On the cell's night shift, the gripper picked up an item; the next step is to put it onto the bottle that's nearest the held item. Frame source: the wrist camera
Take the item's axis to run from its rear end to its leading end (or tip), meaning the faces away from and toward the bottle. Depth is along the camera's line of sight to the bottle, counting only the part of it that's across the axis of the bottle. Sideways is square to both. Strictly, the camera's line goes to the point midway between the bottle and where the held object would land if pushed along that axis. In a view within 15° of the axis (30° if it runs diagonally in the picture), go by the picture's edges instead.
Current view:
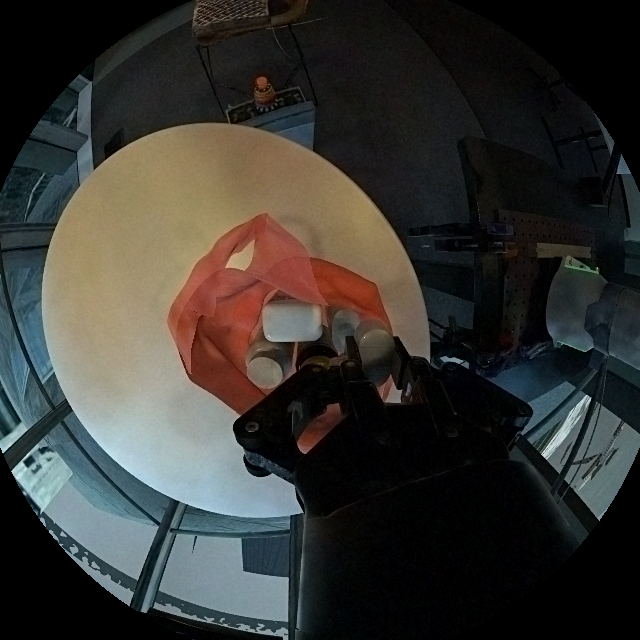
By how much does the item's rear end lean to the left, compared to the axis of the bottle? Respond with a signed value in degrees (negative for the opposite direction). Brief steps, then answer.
Leading end at [370, 347]
20 mm back along its center line: [374, 361]
If it were straight, that would be at [377, 359]
The difference has a component of 2.7 px to the left
At about 1.51 px/mm, that's 2.7 / 1.51 = 1.8 mm
Its rear end leans asin(1.8 / 20) = 5° that way, so its leading end points to the right
Answer: 5
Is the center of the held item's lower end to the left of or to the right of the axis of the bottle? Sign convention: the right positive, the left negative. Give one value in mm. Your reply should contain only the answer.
11.5
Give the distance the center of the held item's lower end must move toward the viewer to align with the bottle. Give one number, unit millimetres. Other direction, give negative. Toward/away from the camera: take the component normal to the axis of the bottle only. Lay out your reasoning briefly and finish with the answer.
Leading end at [370, 347], bottle at [348, 337]
Gap along the axis ≈ 42.4 mm
Pushed straight on, it lands at [358, 328]
Its miss has a component of 2.9 px toward the viewer
Scale that way ≈ 1.02 px/mm
Offset = 2.9 / 1.02 = 2.8 mm
Answer: -2.8
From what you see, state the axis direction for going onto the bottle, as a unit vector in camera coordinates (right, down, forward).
[-0.05, -0.30, 0.95]
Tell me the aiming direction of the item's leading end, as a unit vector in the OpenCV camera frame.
[0.03, -0.34, 0.94]
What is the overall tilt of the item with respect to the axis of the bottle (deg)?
5 degrees
